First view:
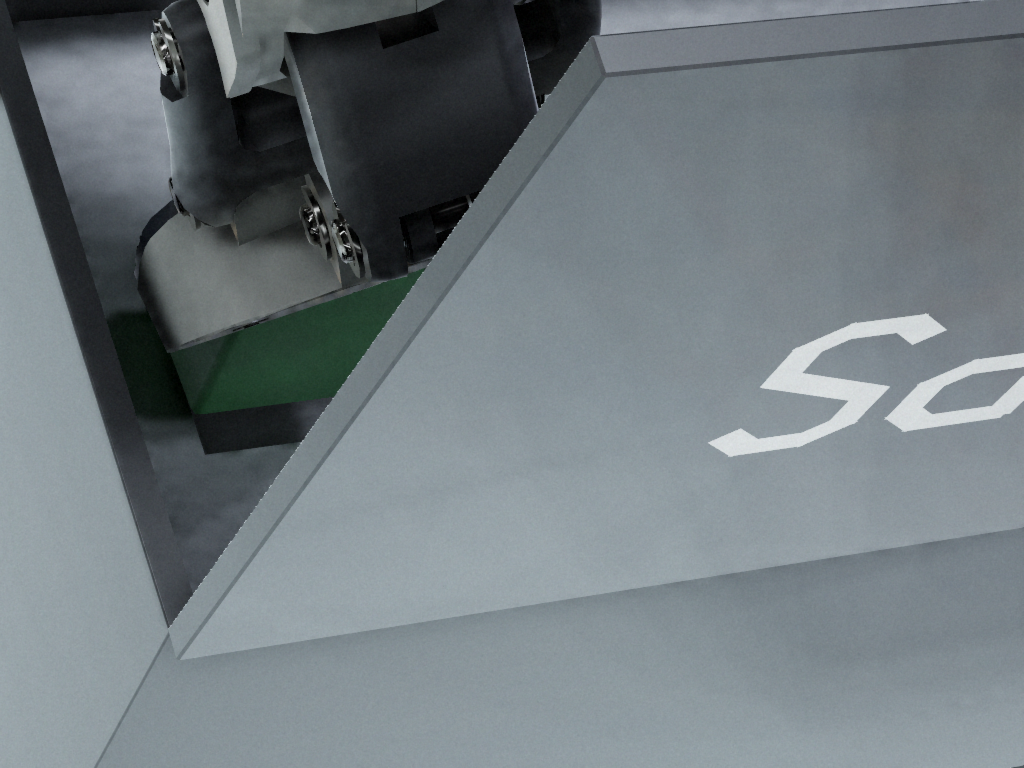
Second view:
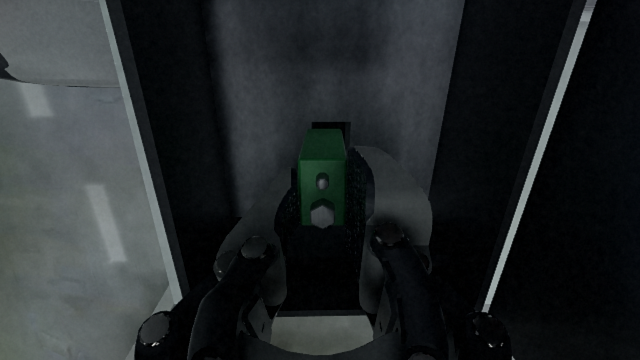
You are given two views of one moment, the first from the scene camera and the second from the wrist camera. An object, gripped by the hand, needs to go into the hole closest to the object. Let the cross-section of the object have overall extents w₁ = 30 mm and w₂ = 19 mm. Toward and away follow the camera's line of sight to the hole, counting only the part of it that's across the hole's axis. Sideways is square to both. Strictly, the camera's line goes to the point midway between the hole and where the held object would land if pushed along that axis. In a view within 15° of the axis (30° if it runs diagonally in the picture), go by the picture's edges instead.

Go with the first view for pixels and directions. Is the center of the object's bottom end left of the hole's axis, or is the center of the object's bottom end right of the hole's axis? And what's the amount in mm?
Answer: 4.1 mm left
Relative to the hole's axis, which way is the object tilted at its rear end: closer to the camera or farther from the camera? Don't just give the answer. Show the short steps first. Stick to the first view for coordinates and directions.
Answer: If it were straight, the object would be seen about 35° from end-on
It's seen about 39° from end-on
Its rear end leans 39 - 35 = 4° farther from the camera, so its leading end points closer to the camera
=> Farther
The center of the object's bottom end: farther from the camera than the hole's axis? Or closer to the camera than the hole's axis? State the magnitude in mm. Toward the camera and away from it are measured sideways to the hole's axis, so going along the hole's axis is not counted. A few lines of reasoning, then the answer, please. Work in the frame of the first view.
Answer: The first view: leading end at [271, 348], hole at [293, 372]
The second view: leading end at [324, 154], hole at [330, 150]
Let g be the gap along the axis, d the offset away from the first view's camera, and s the offset to the right in the first view
s ≈ -4.1 mm
In the first view it looks 1.5 mm out along the axis: 0.58 g + 0.82 d + 0.01 s = 1.5
In the second view it looks 1.8 mm out along the axis: 0.33 g - 0.75 d - 0.58 s = 1.8
Solving: g = 1.0 mm, d = 1.2 mm
=> 1.2 mm farther
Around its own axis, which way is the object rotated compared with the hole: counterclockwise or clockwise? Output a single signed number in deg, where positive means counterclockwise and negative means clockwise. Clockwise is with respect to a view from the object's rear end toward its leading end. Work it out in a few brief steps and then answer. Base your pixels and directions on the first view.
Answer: Across its leading end, its midline runs from [169, 361] to [371, 335]
Matched to the hole, that would run from [168, 359] to [372, 337]
So it's rolled about 1° counterclockwise
=> 1
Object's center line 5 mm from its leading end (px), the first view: [281, 327]
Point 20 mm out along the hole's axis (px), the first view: [335, 295]
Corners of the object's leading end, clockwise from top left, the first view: [147, 302], [348, 279], [394, 393], [190, 420]
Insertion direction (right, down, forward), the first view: [-0.32, 0.50, 0.80]
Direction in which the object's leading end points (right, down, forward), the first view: [-0.32, 0.55, 0.77]
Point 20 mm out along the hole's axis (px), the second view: [332, 163]
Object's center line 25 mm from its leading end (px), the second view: [323, 171]
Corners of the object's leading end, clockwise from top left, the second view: [306, 128], [341, 128], [340, 179], [307, 179]
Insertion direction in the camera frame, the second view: [-0.03, -0.42, 0.91]
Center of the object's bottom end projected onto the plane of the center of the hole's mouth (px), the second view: [324, 154]
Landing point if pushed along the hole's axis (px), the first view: [269, 352]
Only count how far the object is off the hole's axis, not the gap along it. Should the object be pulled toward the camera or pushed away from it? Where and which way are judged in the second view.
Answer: pulled
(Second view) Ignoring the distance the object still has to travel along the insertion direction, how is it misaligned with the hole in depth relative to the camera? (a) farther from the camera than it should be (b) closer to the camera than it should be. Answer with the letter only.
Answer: a
